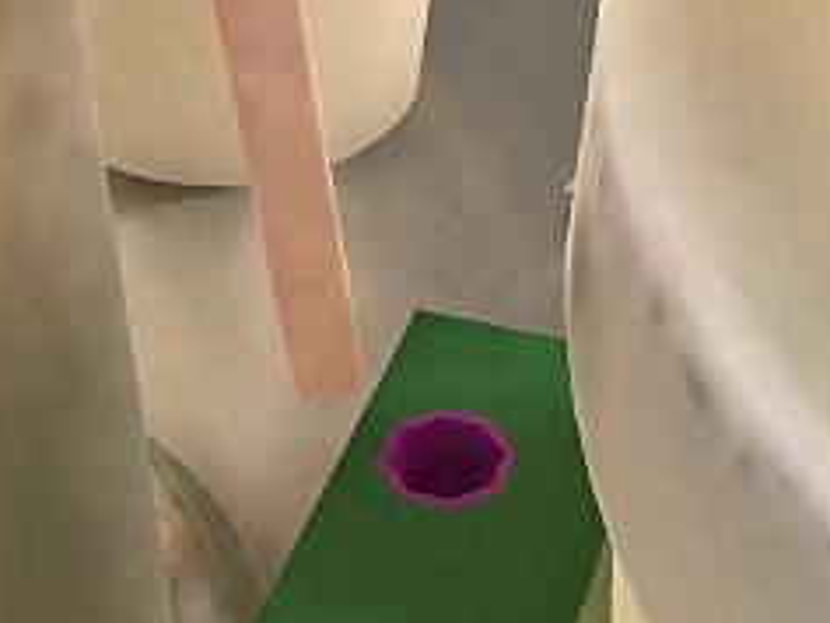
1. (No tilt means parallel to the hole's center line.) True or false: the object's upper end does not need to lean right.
false
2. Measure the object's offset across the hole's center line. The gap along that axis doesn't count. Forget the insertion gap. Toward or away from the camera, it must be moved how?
Toward the camera
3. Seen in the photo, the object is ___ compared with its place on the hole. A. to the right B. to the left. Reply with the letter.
B
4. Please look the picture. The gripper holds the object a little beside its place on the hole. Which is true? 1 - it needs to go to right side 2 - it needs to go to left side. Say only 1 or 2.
1
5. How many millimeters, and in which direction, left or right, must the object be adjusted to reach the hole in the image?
9.0 mm, right
